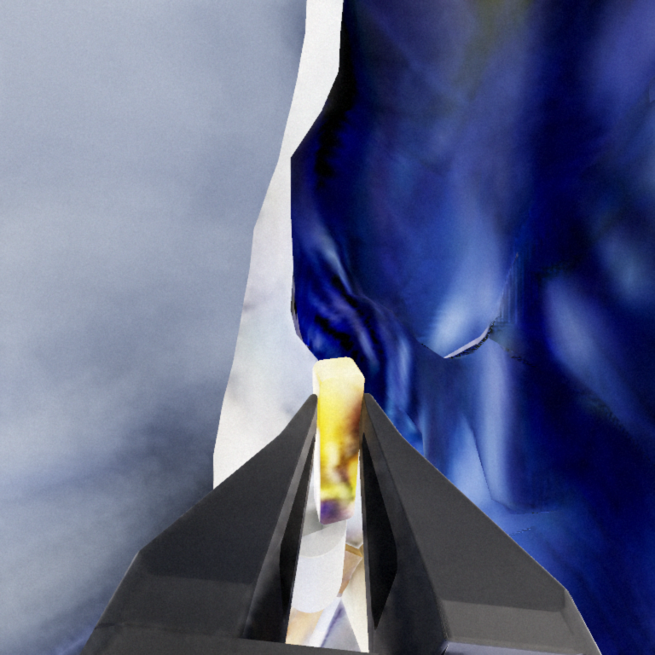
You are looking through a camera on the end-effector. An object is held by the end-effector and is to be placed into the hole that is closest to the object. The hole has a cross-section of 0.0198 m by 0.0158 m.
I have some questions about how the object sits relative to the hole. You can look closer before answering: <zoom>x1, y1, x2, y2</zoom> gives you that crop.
<zoom>210, 380, 450, 620</zoom>
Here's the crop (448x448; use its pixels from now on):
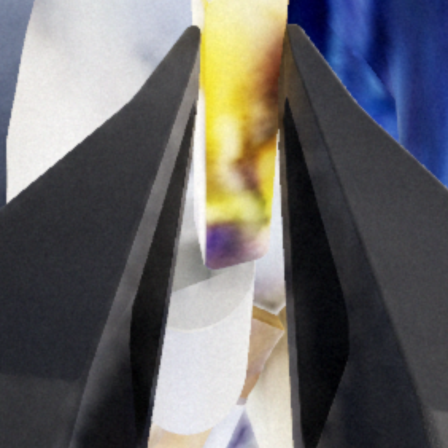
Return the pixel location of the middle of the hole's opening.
(190, 256)
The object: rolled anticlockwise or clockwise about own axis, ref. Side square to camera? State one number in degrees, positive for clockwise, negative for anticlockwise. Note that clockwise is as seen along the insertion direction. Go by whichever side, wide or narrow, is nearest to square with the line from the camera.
-17
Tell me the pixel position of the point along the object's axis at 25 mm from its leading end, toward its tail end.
(232, 177)
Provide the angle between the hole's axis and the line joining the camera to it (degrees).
33
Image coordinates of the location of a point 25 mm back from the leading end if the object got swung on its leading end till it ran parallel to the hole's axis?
(234, 175)
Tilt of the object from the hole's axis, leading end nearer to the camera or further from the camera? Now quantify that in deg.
1 degree further
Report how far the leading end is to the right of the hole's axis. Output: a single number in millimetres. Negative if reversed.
11.4
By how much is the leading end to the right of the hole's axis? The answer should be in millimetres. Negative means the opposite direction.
11.4
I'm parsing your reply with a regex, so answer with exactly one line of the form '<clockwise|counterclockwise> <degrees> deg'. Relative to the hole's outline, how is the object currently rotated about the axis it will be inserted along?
clockwise 7 deg
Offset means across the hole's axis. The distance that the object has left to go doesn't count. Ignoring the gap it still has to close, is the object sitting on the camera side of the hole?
Yes
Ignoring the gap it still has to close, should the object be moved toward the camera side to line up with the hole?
No
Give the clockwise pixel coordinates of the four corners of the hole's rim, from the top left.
(152, 242), (212, 222), (230, 270), (165, 295)
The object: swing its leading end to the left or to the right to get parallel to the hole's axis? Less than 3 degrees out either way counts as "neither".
neither
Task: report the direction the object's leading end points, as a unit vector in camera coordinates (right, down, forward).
[-0.01, 0.92, 0.40]
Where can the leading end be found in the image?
(230, 241)
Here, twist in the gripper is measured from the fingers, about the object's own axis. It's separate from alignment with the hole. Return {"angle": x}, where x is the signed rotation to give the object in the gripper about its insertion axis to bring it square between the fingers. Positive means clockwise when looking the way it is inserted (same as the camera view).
{"angle": 17}
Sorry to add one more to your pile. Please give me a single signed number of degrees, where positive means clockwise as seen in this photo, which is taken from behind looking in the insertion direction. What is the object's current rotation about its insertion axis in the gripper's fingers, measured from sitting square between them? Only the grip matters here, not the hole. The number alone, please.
-17
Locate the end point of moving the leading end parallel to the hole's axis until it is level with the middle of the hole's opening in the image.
(228, 283)
